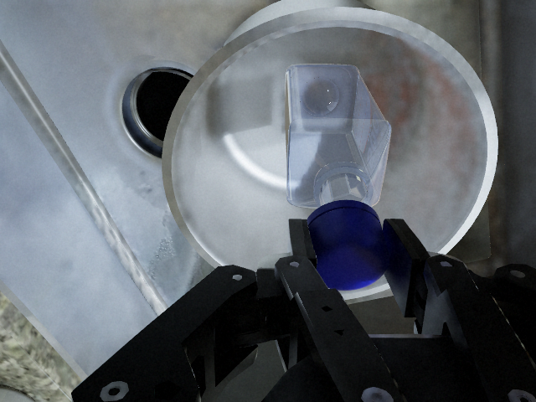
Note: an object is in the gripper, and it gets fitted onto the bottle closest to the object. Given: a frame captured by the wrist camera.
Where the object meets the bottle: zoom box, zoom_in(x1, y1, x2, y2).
zoom_in(220, 90, 440, 310)
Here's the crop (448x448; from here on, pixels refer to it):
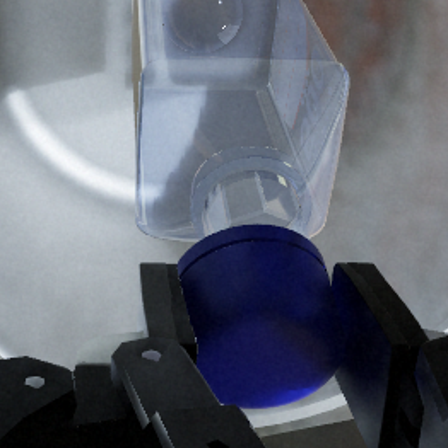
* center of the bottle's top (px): (261, 253)
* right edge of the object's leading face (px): (325, 266)
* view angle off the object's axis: 45.7°
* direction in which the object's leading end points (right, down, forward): [-0.01, -0.66, 0.76]
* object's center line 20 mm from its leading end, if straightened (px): (261, 346)
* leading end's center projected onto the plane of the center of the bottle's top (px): (230, 201)
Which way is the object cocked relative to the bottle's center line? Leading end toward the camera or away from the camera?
toward
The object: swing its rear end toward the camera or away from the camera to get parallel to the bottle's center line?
toward
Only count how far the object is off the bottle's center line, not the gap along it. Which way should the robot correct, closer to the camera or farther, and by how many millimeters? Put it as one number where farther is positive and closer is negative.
+17 mm
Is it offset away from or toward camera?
Toward
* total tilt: 8.4°
